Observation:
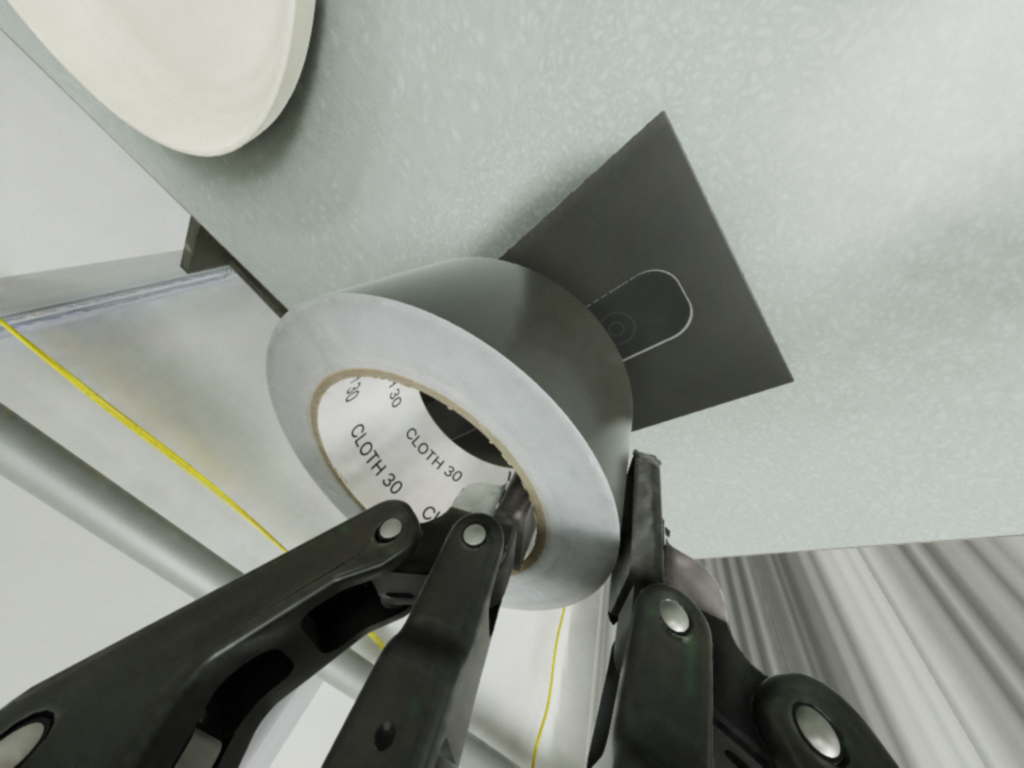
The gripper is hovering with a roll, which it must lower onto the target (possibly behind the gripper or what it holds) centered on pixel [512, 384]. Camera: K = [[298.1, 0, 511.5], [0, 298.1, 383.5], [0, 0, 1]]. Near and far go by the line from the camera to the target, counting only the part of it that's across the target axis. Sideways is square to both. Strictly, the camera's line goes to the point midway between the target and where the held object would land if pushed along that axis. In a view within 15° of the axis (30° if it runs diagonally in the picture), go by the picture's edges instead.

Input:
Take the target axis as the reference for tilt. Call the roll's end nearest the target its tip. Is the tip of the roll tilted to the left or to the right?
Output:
The tip is tilted to the right.
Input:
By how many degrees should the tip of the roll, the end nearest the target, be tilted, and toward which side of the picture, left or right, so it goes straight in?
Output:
4° to the left
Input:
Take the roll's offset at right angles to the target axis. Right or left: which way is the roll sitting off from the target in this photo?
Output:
left
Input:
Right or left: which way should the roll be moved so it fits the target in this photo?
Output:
right
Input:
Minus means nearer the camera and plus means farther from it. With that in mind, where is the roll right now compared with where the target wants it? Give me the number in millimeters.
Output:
-6.0 mm
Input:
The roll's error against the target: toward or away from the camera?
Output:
Toward
